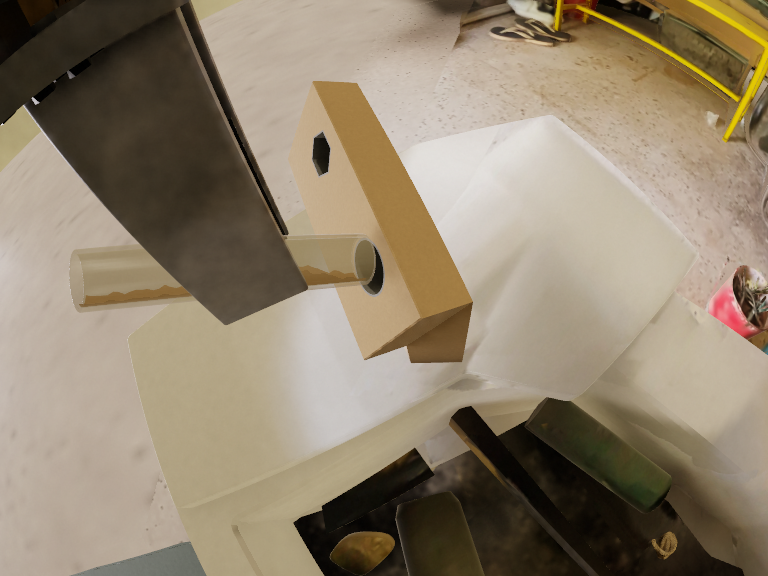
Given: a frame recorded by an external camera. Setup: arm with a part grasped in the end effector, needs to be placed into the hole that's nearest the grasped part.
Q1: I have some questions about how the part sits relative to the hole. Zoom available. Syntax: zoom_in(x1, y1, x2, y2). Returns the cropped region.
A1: zoom_in(240, 170, 420, 350)
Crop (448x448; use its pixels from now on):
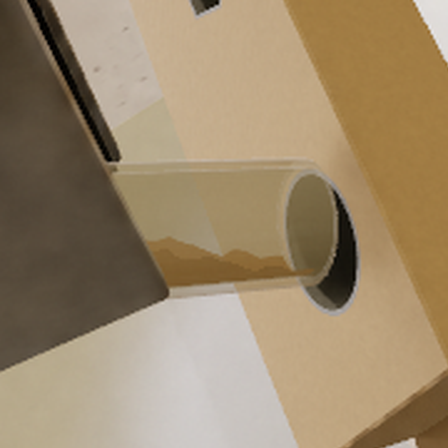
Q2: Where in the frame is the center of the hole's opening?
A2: (319, 242)
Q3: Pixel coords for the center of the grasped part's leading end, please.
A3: (305, 222)
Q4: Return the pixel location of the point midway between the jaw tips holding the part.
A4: (39, 256)
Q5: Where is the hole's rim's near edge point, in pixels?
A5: (354, 236)
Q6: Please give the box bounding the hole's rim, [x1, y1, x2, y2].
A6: [286, 174, 357, 310]
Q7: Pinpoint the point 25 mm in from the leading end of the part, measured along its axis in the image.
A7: (147, 231)
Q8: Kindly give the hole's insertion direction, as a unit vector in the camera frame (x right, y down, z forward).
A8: [0.84, -0.21, 0.50]
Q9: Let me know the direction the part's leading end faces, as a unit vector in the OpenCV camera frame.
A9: [0.85, -0.09, 0.53]
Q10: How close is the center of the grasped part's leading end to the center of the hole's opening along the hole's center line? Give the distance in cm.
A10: 0.64 cm
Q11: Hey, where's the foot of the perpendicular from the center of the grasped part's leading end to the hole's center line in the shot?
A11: (284, 250)
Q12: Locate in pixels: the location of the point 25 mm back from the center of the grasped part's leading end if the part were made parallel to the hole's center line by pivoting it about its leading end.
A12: (149, 254)
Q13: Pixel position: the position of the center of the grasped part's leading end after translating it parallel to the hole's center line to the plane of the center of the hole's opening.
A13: (342, 214)
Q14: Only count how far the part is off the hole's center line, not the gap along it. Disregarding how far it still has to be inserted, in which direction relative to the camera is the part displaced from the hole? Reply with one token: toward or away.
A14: toward
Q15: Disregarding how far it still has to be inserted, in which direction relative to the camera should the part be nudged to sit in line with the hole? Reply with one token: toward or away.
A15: away
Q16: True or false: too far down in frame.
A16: False
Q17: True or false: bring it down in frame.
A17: True
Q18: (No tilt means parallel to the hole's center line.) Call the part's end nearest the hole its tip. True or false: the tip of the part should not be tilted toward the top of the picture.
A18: False
